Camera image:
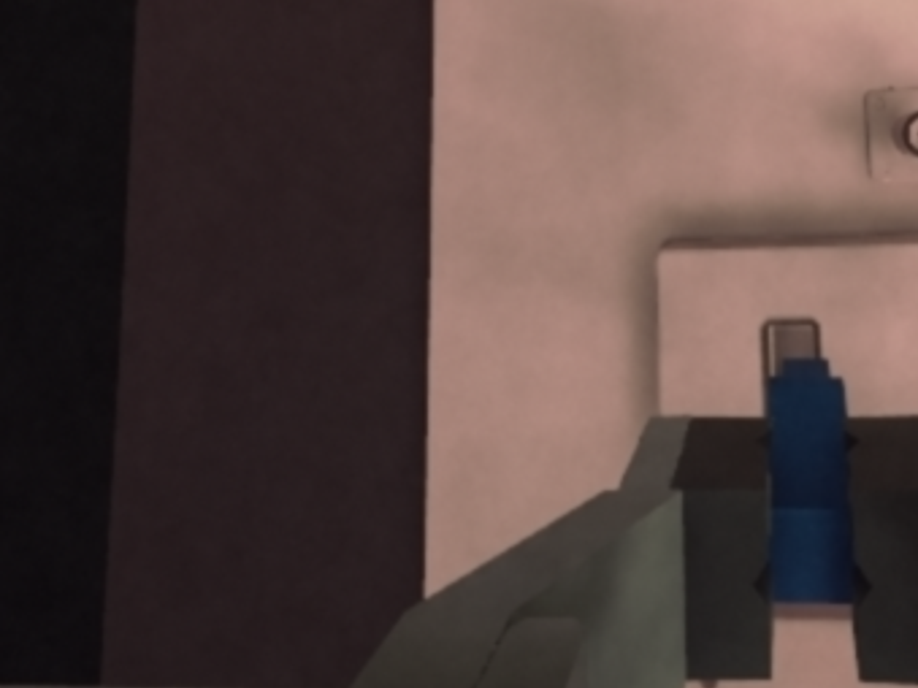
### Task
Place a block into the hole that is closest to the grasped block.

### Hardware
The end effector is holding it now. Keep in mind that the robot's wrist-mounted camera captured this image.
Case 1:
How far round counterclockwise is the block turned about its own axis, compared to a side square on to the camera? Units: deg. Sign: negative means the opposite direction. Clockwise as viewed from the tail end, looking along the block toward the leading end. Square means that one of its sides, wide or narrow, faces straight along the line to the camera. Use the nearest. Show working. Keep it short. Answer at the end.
Across its leading end, its midline runs from [785, 422] to [831, 421]
Square to the camera, that would run from [785, 422] to [831, 421]
So it's rolled about 0°
Answer: 0

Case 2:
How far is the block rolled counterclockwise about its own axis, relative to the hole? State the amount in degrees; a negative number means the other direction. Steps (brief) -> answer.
Across its leading end, its midline runs from [785, 422] to [831, 421]
Matched to the hole, that would run from [785, 422] to [831, 421]
So it's rolled about 0°
Answer: 0

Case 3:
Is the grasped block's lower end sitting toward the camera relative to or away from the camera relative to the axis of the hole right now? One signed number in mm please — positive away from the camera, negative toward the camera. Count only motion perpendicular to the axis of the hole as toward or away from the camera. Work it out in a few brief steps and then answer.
Leading end at [808, 421], hole at [793, 382]
Gap along the axis ≈ 30.2 mm
Pushed straight in, it lands at [809, 349]
Its miss has a component of 33.6 px toward the camera
Scale that way ≈ 5.63 px/mm
Offset = 33.6 / 5.63 = 6.0 mm
Answer: -6.0

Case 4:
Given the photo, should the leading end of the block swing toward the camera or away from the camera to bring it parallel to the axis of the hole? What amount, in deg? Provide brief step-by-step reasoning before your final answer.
Leading end at [808, 421]
20 mm back along its center line: [812, 516]
If it were straight, that would be at [807, 501]
The difference has a component of 14.6 px away from the camera
At about 9.6 px/mm, that's 14.6 / 9.6 = 1.5 mm
Its tail end leans asin(1.5 / 20) = 4° that way, so its leading end points toward the camera
Answer: away, 4°

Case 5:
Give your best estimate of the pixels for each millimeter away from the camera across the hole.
5.7
